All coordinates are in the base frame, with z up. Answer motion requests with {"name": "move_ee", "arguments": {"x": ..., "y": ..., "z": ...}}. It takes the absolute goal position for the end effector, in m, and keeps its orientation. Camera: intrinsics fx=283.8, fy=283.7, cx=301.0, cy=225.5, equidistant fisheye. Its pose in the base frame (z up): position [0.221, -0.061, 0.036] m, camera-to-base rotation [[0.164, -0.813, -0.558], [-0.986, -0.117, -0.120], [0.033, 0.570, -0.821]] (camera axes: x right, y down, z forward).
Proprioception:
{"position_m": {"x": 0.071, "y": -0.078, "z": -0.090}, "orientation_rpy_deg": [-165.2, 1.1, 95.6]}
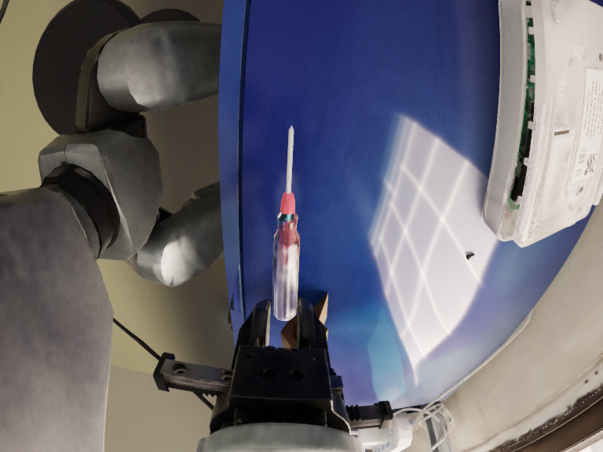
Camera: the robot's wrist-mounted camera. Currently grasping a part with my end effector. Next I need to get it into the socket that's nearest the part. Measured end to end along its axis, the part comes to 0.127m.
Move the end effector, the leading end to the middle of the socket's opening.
{"name": "move_ee", "arguments": {"x": 0.048, "y": -0.096, "z": -0.094}}
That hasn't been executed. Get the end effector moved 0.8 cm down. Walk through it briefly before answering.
Now at {"x": 0.071, "y": -0.078, "z": -0.090}
Move by {"x": 0.000, "y": 0.000, "z": -0.008}
x: 0.071 + 0.000 = 0.071
y: -0.078 + 0.000 = -0.078
z: -0.090 - 0.008 = -0.098
Answer: {"name": "move_ee", "arguments": {"x": 0.071, "y": -0.078, "z": -0.098}}
